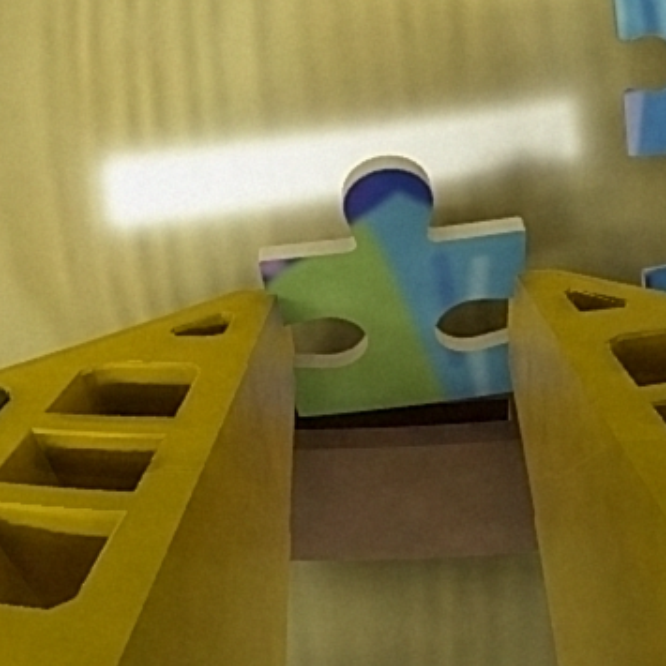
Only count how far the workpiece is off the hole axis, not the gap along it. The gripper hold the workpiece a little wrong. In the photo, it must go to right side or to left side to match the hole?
Left side
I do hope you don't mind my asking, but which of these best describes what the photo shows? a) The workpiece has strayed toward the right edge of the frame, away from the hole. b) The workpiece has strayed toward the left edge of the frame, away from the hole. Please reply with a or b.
a
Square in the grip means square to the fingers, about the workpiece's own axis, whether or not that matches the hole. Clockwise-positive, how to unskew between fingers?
+3°
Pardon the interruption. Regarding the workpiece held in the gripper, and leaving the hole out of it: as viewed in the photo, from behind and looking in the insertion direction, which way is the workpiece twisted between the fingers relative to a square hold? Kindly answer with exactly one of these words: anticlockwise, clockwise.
anticlockwise
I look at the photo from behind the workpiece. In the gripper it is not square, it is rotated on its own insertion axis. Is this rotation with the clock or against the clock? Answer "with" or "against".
against
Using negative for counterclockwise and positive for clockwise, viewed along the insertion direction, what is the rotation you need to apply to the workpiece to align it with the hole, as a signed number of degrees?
+6°
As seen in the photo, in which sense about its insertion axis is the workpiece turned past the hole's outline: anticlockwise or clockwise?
anticlockwise
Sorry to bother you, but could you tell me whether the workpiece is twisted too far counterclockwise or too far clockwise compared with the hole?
Counterclockwise
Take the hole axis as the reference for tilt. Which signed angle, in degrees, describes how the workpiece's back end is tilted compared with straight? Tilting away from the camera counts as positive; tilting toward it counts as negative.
-6°
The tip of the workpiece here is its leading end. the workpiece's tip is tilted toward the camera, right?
no
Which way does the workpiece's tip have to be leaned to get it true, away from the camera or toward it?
Toward
